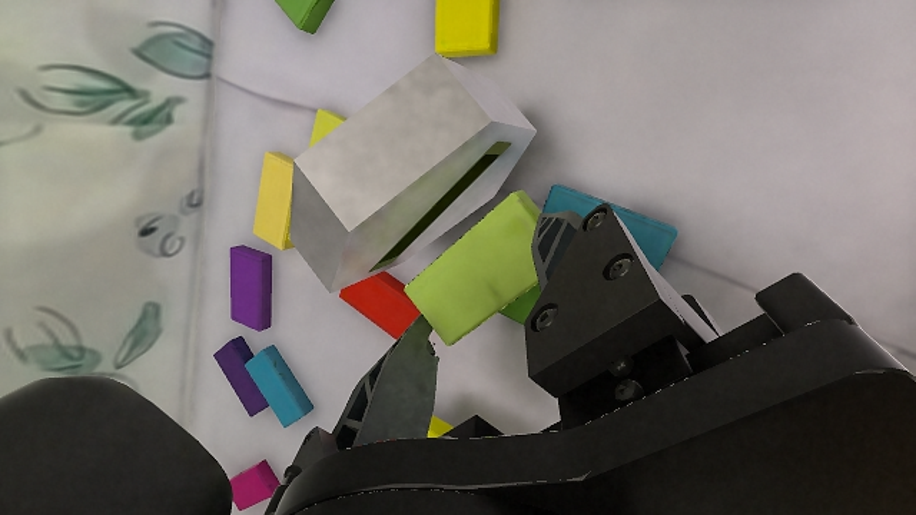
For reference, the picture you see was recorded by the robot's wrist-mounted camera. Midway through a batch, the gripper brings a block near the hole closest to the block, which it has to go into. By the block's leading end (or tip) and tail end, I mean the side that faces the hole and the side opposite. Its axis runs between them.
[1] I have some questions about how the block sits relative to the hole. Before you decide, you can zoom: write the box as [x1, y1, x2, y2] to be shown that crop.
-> [350, 120, 590, 360]
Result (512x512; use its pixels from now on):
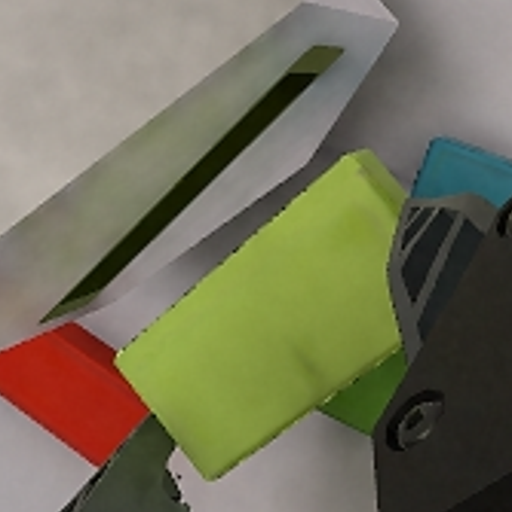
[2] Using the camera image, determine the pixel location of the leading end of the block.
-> (231, 257)
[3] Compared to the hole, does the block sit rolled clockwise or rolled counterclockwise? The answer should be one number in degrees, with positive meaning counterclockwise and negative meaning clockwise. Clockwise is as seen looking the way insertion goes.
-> -1
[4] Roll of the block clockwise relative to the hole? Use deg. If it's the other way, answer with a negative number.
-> 1
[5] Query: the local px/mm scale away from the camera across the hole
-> 1.2
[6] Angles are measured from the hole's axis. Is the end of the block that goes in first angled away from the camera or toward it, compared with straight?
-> toward
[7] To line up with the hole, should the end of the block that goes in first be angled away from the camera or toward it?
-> away
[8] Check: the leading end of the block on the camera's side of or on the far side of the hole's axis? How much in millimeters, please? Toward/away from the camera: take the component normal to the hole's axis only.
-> Hard to tell from this view: probably between 12.0 mm to the camera's side and 1.0 mm to the camera's side. A closer look or another angle would help.
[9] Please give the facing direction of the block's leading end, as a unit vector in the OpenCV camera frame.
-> [-0.62, -0.78, 0.08]
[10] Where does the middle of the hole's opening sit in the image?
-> (182, 195)
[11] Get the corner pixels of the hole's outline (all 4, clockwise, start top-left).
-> (288, 72), (320, 72), (101, 289), (56, 307)
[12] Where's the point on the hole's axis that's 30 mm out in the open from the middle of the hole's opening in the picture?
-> (283, 320)
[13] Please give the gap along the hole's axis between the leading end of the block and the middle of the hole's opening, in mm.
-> 15.3
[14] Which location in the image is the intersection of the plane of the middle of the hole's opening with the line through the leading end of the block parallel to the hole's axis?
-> (179, 193)
